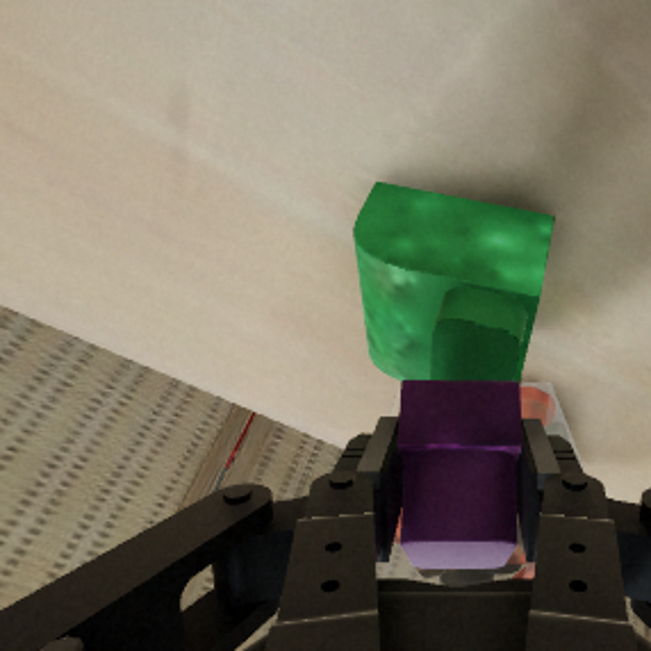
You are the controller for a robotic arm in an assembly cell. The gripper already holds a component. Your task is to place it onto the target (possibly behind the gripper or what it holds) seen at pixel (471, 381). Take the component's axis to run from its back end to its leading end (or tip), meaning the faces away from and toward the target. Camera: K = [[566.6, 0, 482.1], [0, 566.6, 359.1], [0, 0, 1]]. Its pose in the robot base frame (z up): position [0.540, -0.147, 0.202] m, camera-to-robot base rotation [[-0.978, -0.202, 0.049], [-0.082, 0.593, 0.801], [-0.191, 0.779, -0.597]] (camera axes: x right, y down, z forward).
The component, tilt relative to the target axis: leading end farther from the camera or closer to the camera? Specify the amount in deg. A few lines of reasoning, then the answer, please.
If it were straight, the component would be seen about 60° from end-on
It's seen about 70° from end-on
Its back end leans 70 - 60 = 10° farther from the camera, so its leading end points closer to the camera
=> Closer, 10°
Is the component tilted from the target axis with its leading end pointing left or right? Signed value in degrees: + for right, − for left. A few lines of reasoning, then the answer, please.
Leading end at x=460, y=422
30 mm back along its center line: x=459, y=523
If it were straight, that would be at x=436, y=515
The difference has a component of 24.0 px right
At about 3.61 px/mm, that's 24.0 / 3.61 = 6.6 mm
Its back end leans asin(6.6 / 30) = 13° that way, so its leading end points left
=> -13
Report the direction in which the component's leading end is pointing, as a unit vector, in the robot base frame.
[0.21, -0.18, -0.96]
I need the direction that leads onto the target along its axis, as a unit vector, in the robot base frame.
[0.00, 0.00, -1.00]
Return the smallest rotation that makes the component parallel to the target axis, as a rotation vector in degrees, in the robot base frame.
[11, 12, 0]
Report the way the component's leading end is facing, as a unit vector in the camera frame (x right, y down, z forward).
[-0.01, -0.90, 0.44]
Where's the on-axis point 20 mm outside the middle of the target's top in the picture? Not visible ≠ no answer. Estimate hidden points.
x=457, y=433
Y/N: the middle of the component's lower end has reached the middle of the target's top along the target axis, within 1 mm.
No
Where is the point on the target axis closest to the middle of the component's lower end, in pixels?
x=459, y=426
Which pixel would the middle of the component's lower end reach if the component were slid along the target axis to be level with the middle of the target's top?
x=472, y=376
